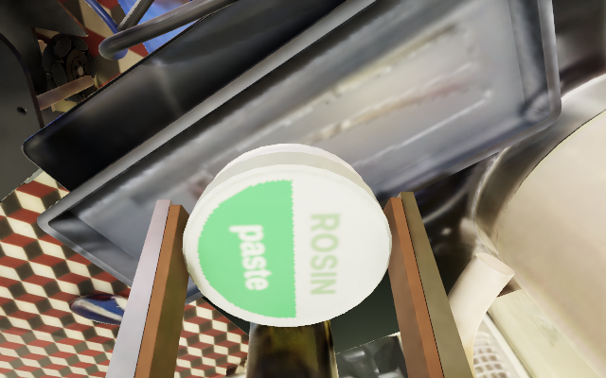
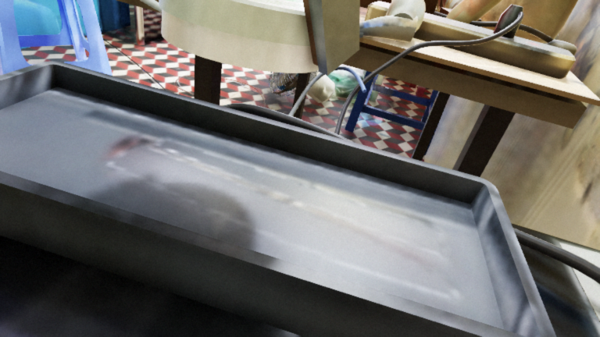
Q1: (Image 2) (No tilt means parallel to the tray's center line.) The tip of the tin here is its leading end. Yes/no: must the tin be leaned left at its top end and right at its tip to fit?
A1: yes
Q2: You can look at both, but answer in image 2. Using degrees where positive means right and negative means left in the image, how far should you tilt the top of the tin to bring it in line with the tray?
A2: -3°
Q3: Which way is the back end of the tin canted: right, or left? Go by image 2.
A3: It's canted right.
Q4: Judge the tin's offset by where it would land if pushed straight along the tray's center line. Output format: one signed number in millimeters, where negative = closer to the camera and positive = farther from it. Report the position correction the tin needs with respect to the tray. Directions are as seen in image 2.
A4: -5
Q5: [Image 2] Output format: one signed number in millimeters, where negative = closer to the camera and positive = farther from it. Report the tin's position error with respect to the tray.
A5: 5
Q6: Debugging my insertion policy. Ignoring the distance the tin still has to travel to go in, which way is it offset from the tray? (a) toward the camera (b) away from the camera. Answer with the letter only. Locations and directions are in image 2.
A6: b
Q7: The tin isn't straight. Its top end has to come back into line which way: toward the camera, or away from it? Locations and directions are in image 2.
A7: toward
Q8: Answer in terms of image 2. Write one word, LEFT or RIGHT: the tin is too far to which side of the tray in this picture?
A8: RIGHT
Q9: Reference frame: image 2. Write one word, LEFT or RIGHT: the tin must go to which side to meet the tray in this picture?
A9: LEFT
